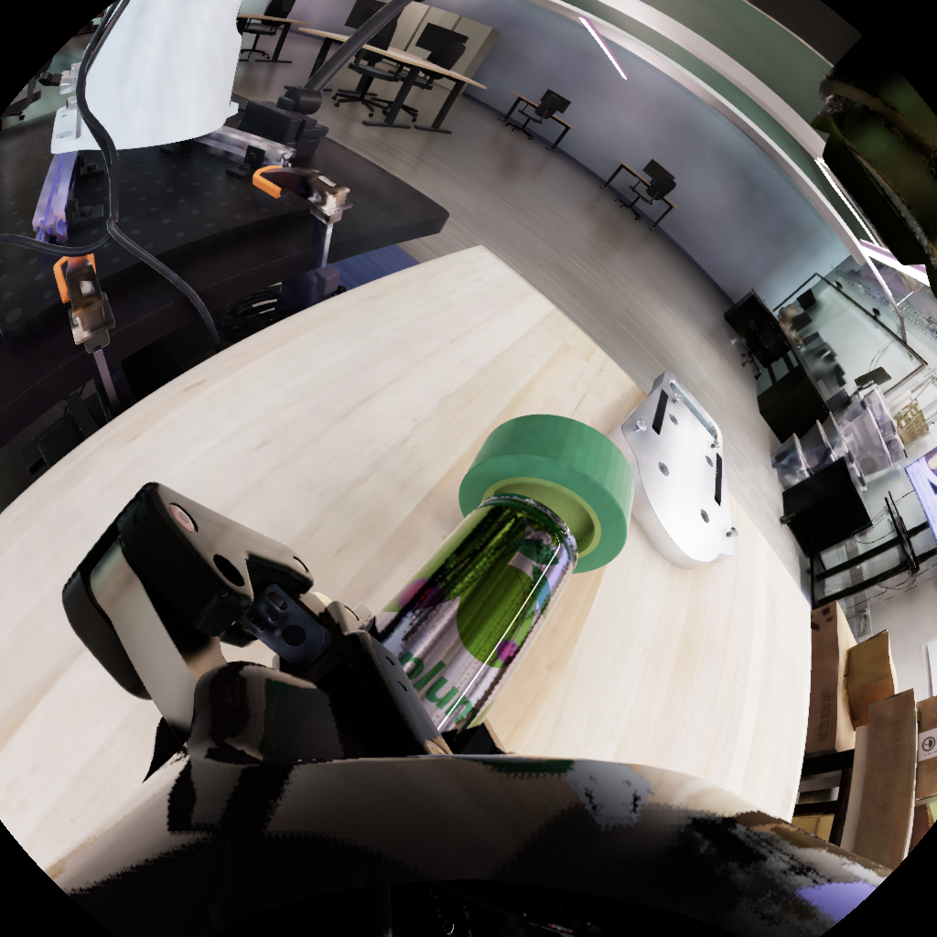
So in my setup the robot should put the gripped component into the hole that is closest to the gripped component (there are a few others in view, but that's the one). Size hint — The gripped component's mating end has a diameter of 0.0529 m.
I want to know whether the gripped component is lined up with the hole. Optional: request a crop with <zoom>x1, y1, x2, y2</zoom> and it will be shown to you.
<zoom>290, 260, 730, 700</zoom>
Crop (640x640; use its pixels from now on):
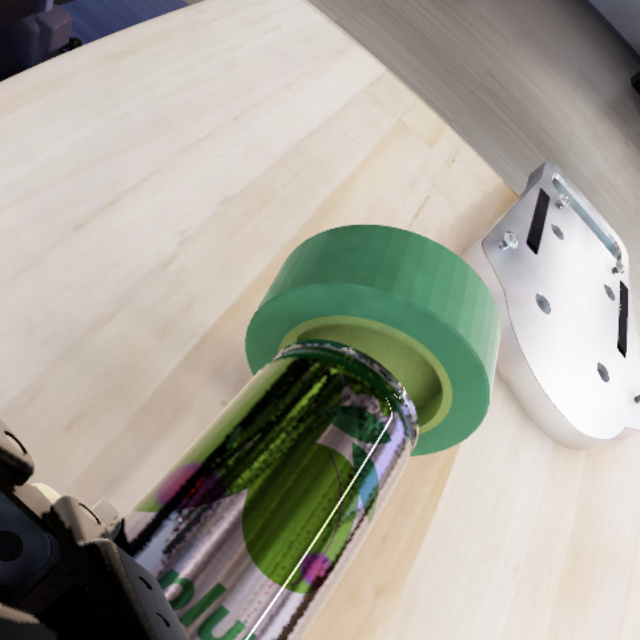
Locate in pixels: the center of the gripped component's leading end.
[341, 407]
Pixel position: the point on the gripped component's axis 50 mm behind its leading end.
[253, 526]
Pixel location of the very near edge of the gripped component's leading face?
[363, 351]
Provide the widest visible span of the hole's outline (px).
162 px
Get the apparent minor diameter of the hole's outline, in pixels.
101 px
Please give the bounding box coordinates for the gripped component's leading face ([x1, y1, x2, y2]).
[270, 338, 419, 466]
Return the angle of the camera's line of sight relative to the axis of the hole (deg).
52.3°
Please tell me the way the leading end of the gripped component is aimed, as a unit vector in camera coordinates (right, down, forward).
[0.54, -0.52, 0.67]
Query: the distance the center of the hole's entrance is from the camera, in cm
19.6 cm
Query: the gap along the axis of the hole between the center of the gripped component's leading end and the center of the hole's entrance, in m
0.0152 m
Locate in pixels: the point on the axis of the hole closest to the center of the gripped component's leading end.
[349, 419]
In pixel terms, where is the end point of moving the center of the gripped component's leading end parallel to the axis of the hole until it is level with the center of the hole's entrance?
[355, 371]
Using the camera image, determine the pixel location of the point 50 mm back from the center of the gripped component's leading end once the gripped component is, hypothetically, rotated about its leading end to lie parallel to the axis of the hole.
[283, 549]
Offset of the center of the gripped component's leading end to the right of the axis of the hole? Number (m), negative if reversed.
-0.0035
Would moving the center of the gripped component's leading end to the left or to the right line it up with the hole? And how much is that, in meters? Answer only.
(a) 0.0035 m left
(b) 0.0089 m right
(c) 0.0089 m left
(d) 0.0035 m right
d
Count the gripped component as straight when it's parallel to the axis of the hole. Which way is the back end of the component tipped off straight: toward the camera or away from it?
The back end is tipped toward the camera.
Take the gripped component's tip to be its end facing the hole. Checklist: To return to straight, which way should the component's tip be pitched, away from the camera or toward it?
The tip should be pitched 5.3° toward the camera.
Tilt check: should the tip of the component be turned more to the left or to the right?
left
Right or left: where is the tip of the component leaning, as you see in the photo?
right
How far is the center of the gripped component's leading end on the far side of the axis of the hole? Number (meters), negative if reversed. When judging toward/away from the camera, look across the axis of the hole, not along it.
-0.0049
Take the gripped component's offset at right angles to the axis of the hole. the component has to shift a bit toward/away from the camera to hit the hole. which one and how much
away, 4.9 mm
